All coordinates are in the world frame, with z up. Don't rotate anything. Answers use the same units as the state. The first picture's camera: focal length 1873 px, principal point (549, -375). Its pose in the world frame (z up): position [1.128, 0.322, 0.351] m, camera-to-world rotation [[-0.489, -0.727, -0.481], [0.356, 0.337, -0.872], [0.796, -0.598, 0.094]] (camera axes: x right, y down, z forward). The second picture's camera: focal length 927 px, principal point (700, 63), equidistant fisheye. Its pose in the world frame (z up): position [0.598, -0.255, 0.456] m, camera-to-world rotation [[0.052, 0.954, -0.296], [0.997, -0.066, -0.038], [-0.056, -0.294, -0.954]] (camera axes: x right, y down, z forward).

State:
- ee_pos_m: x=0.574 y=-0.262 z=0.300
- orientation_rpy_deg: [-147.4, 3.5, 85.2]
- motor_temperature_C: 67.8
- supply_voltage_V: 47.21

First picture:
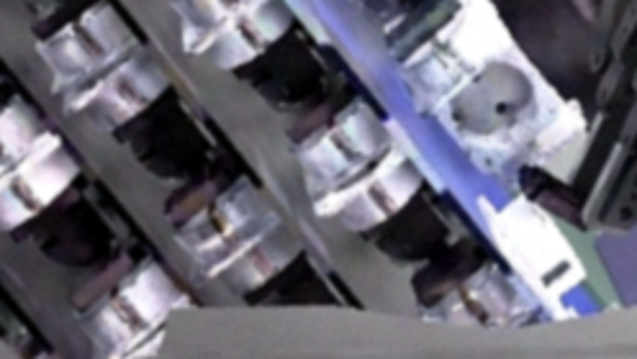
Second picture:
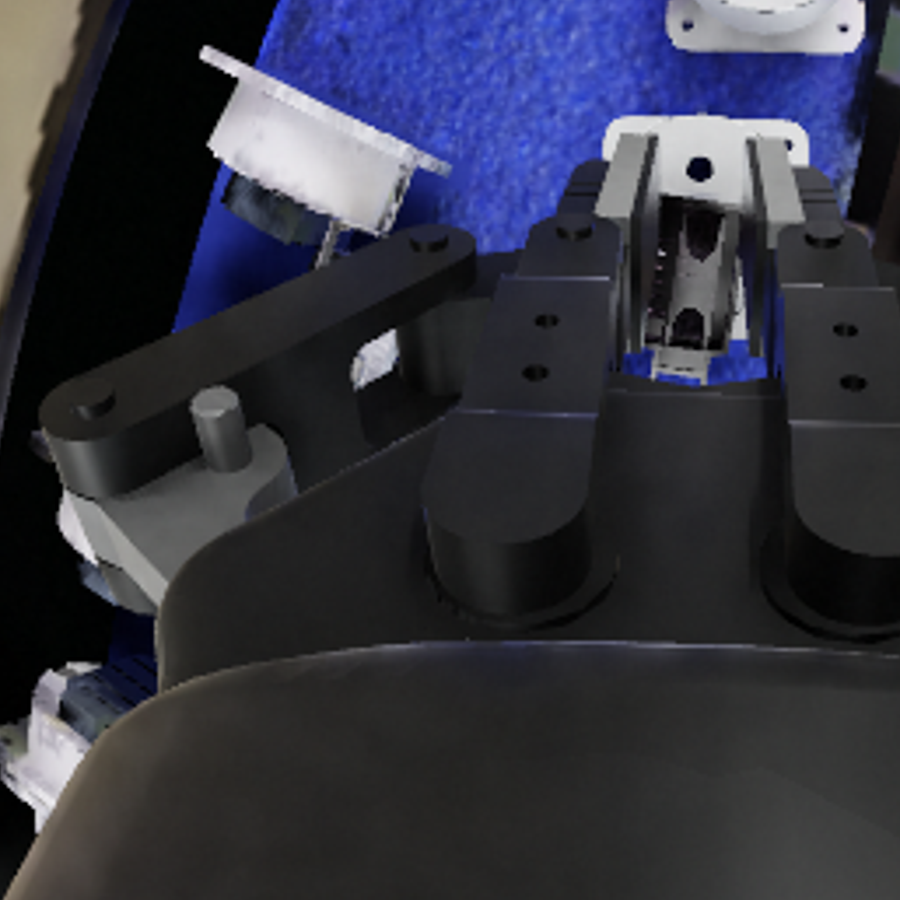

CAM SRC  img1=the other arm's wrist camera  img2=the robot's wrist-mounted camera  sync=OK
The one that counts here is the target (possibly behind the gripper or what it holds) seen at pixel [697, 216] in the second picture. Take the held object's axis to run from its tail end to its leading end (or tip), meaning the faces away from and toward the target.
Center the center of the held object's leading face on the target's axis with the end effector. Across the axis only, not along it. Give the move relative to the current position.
x=-0.013 y=0.002 z=0.000

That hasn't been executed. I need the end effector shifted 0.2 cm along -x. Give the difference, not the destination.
x=-0.002 y=0.000 z=0.000
